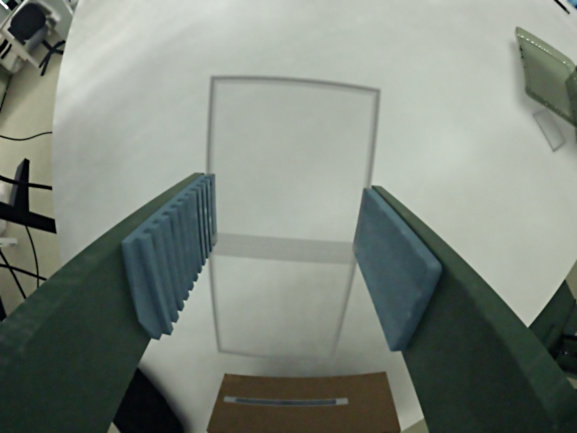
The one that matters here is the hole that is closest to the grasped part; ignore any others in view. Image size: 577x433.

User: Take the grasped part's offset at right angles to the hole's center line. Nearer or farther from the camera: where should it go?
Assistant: nearer

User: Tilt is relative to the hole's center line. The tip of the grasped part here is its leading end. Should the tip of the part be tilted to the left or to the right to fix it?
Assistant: The tip should be tilted to the right.

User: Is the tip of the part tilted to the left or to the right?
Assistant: The tip is tilted to the left.

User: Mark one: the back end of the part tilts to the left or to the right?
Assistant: right

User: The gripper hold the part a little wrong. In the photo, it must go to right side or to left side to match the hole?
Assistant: Right side

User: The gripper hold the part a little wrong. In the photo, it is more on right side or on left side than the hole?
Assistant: Left side

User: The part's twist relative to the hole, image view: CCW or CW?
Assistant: CCW
